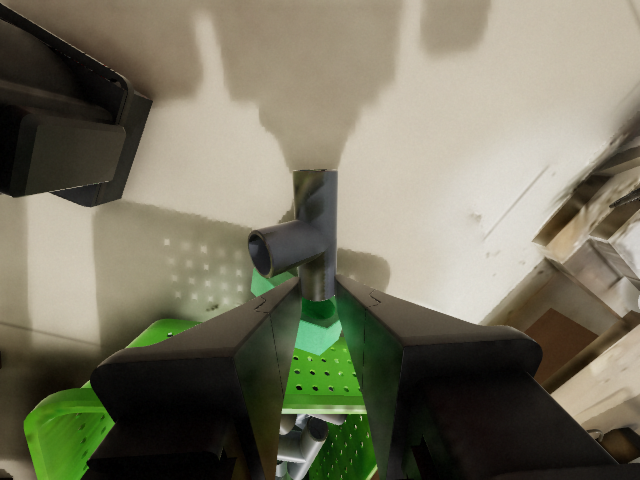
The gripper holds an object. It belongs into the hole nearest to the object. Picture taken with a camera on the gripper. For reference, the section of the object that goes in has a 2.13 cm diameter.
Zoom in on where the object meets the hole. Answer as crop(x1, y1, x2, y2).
crop(210, 140, 460, 390)
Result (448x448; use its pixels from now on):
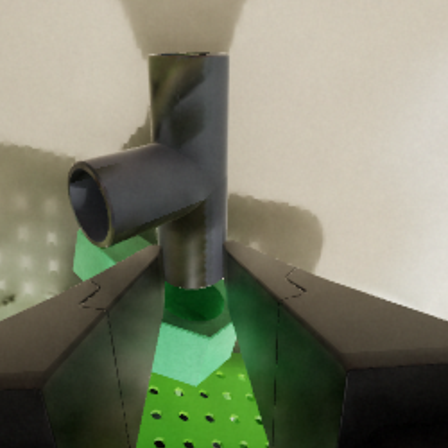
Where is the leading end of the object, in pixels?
x=193, y=269
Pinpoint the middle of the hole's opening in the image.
x=191, y=296
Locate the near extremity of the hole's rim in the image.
x=185, y=319
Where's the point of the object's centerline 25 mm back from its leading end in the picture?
x=191, y=196
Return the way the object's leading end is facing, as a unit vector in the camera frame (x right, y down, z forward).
[0.02, 0.94, 0.35]
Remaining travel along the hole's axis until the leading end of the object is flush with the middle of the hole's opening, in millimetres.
11 mm
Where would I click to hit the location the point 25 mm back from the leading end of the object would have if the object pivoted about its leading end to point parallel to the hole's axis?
x=211, y=199
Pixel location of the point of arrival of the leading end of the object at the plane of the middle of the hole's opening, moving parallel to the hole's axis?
x=185, y=296
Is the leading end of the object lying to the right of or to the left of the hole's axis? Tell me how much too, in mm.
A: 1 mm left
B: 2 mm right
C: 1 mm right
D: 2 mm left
D
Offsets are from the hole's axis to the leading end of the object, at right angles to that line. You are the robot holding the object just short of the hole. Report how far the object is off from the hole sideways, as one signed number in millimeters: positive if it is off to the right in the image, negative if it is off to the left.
-2 mm
